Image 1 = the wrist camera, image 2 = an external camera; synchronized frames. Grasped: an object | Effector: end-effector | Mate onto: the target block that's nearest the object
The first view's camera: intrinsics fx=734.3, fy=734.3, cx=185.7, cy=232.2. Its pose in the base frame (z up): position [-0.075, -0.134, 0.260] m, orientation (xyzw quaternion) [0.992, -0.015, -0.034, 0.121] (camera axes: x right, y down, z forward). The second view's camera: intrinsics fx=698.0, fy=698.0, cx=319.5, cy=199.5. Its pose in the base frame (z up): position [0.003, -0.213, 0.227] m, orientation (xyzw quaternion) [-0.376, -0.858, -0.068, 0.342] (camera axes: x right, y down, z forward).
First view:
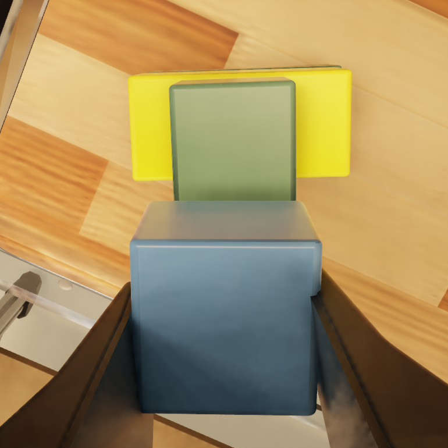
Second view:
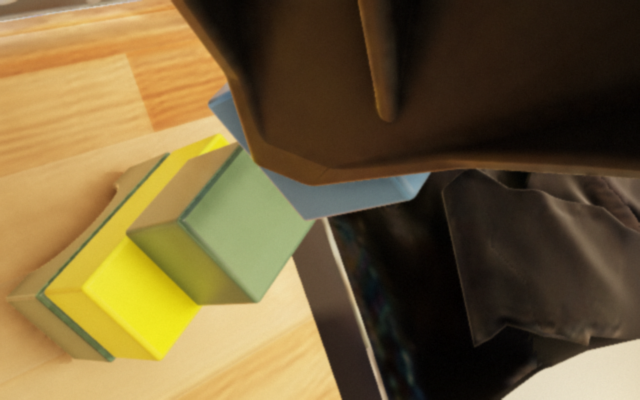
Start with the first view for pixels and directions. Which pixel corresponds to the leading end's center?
(225, 273)
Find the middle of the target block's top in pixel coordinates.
(233, 146)
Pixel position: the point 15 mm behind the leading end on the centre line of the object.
(225, 300)
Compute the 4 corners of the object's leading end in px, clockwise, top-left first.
(147, 199), (304, 199), (299, 344), (151, 343)
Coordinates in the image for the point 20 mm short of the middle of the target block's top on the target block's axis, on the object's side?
(233, 158)
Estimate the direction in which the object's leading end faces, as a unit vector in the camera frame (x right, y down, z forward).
[0.05, -0.26, 0.96]
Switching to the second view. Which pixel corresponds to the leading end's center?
(297, 118)
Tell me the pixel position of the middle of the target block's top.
(254, 219)
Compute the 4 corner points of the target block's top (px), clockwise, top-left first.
(248, 135), (319, 218), (260, 305), (176, 220)
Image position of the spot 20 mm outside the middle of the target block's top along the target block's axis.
(305, 208)
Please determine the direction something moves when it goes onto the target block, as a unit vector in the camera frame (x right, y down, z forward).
[-0.64, 0.14, 0.76]
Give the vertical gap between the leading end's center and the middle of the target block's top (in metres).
0.035
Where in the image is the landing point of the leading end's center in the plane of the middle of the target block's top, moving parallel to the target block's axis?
(203, 153)
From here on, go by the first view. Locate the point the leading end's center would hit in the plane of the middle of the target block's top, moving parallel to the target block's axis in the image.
(227, 230)
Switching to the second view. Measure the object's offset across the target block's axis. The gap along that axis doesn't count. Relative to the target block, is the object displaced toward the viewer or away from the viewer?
Toward the viewer
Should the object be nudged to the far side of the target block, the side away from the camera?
Yes
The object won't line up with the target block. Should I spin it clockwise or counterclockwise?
Spin it 2° counterclockwise.
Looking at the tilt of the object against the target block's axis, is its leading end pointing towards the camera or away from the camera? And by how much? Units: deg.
1° away
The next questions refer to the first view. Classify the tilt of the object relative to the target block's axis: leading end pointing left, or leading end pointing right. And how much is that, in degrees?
1° left
